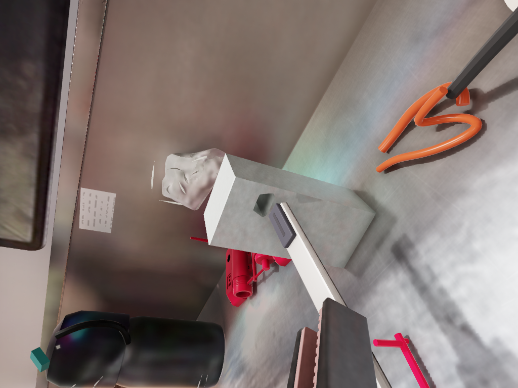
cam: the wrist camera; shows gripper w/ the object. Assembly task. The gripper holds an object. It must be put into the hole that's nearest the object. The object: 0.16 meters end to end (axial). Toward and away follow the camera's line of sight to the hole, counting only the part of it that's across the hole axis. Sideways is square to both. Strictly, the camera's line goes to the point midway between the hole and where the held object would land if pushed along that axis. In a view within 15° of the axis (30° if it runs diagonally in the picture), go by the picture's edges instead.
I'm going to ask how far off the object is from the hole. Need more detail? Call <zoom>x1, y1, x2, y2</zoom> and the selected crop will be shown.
<zoom>210, 170, 370, 330</zoom>
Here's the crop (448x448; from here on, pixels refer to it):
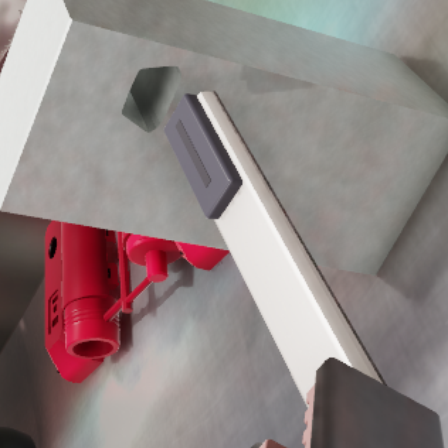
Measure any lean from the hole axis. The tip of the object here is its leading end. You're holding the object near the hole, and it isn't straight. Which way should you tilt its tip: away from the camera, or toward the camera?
away
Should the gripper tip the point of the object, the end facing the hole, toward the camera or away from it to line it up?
Away from it
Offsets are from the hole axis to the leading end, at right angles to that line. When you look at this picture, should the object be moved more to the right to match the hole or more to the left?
left
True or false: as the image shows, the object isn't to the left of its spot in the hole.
True
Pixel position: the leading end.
(187, 113)
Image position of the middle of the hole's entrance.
(150, 97)
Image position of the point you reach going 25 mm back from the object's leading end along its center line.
(229, 193)
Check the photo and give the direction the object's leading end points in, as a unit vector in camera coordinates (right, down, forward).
[-0.31, -0.64, 0.70]
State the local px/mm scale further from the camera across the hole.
3.4
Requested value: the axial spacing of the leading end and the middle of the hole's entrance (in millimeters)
14.1
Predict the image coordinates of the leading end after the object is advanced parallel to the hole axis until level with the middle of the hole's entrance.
(171, 84)
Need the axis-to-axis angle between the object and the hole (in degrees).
14
